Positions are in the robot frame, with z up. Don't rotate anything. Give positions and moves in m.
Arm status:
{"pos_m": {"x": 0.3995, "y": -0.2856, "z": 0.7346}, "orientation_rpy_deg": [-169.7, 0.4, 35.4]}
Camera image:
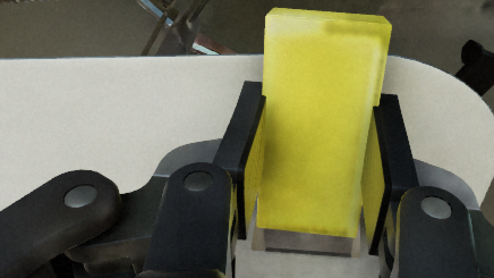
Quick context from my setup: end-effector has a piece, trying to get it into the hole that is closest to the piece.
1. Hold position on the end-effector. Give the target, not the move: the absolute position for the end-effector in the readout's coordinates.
{"x": 0.3995, "y": -0.2856, "z": 0.7346}
